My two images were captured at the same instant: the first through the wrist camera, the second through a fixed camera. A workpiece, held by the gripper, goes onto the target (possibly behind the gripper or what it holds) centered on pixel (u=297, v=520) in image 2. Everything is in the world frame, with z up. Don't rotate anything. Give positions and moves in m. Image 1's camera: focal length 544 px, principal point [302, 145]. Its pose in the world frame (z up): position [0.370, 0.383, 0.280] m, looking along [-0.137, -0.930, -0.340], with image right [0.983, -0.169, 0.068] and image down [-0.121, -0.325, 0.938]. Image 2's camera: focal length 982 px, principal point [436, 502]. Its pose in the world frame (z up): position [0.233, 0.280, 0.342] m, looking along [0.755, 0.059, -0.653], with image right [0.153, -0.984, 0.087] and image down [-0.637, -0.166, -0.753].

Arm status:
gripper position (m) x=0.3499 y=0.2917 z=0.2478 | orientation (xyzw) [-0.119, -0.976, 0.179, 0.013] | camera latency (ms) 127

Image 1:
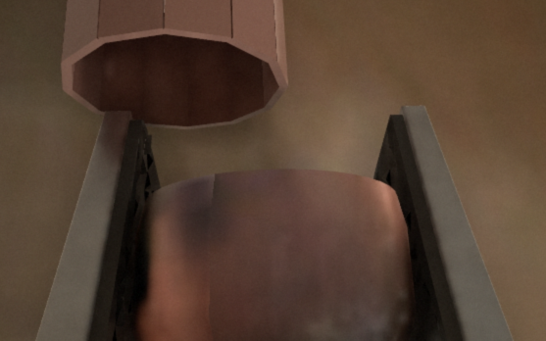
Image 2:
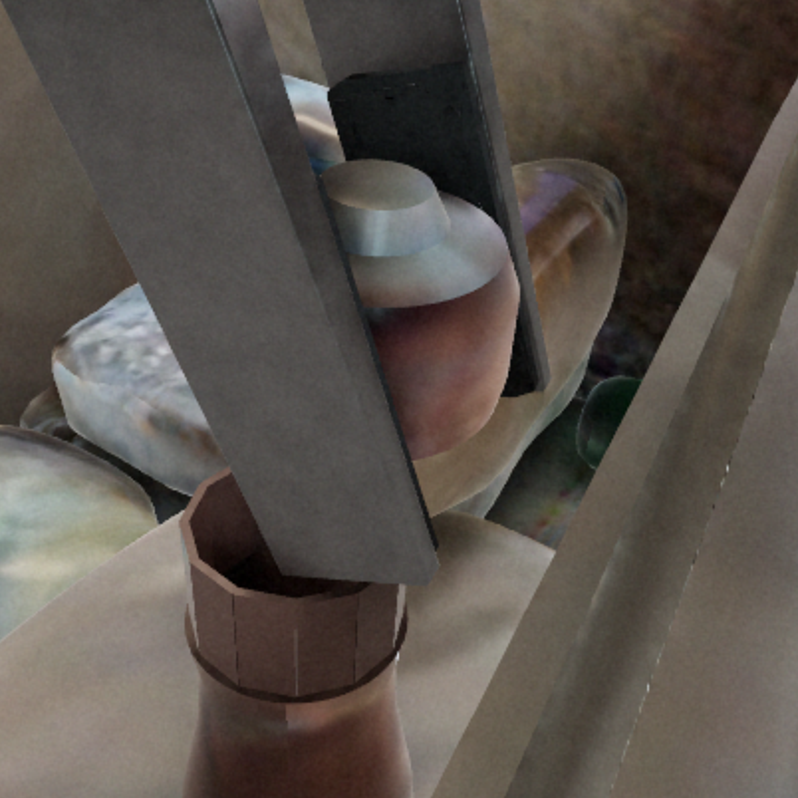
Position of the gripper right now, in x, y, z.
x=0.3499 y=0.2917 z=0.2478

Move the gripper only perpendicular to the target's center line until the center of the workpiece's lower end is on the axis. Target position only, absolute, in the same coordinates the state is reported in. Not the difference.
x=0.3374 y=0.2992 z=0.2478
